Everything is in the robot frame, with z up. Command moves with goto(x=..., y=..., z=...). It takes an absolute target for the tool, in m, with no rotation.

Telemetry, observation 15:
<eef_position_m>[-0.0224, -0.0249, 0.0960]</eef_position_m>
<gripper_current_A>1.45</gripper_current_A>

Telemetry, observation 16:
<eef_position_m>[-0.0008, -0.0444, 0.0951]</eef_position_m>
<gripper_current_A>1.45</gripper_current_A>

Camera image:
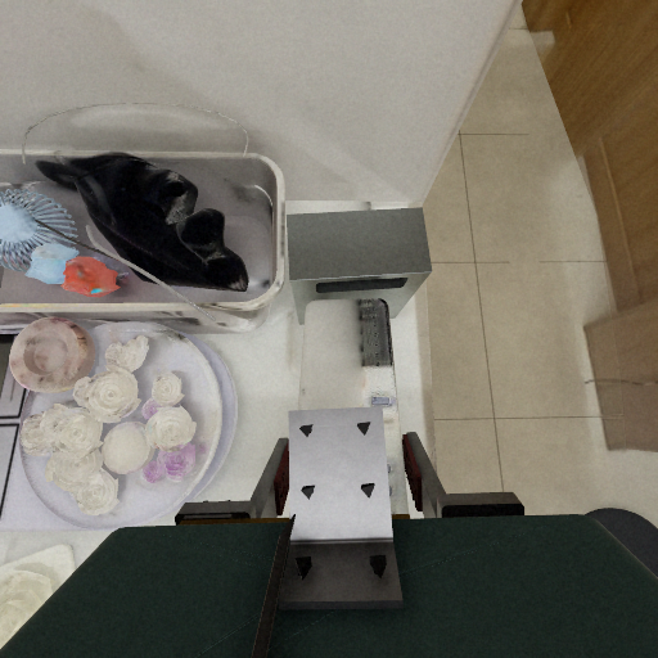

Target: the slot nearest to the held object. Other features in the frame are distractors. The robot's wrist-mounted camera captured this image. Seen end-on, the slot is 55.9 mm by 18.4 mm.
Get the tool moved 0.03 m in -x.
goto(x=-0.0308, y=-0.0444, z=0.0951)
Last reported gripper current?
1.45 A
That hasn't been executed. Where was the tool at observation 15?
[-0.0224, -0.0249, 0.0960]
